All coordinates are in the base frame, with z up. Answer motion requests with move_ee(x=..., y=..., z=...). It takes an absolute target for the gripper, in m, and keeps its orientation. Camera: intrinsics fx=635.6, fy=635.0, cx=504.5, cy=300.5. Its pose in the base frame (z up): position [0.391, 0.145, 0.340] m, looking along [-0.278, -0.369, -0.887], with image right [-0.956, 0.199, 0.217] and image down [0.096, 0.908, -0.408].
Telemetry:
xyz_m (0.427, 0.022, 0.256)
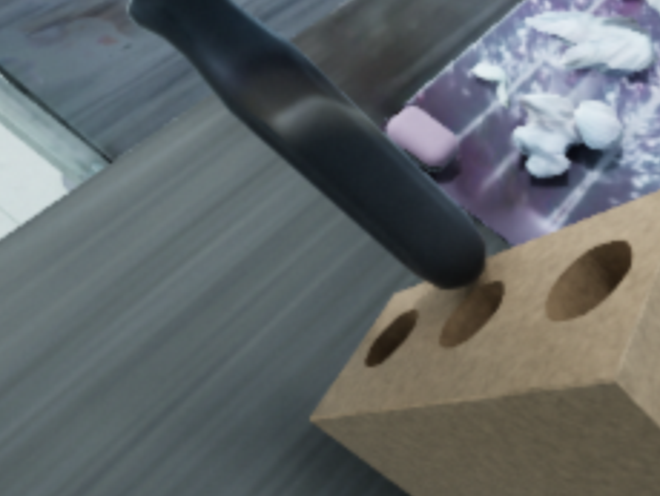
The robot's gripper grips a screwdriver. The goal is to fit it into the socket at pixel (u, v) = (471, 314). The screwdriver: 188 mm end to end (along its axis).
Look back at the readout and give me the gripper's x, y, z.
(0.427, 0.022, 0.256)
